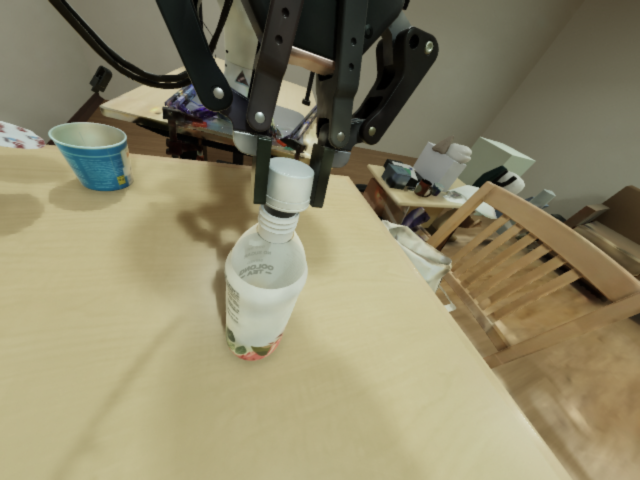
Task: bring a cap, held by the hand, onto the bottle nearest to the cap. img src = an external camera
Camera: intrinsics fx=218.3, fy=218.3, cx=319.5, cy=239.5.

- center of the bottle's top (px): [280, 207]
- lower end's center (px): [285, 199]
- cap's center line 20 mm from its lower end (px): [290, 171]
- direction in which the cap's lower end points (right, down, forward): [-0.26, 0.77, 0.59]
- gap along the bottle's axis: 2 mm
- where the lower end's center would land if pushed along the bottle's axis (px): [284, 202]
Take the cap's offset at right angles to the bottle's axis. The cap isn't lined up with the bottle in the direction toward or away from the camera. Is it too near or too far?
Too far
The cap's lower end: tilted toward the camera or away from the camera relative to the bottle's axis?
toward
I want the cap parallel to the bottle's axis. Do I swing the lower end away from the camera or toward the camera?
away
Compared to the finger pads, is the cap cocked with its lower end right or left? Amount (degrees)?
0°
